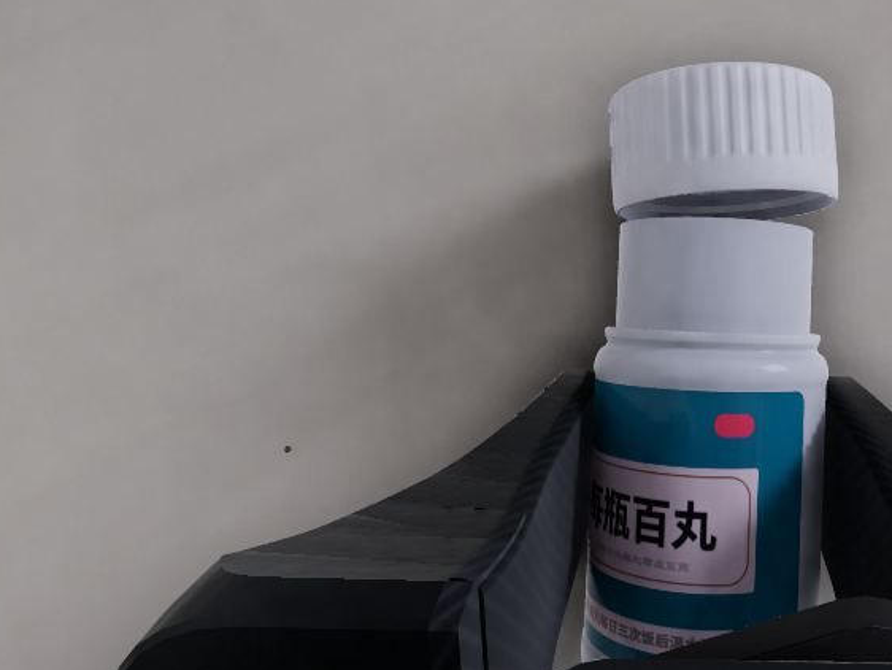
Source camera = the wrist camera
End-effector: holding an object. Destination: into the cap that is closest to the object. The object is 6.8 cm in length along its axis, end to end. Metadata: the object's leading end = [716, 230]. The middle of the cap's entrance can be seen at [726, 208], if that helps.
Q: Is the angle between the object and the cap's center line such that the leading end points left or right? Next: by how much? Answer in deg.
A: 5° right

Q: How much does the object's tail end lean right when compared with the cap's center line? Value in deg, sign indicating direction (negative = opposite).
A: -5

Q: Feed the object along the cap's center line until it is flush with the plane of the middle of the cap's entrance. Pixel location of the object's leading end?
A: [715, 209]

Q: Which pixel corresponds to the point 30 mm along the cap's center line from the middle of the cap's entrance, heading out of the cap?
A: [737, 398]

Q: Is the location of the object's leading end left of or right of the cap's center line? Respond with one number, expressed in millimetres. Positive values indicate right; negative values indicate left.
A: -1.7

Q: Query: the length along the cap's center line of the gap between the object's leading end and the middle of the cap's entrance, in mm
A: 3.3
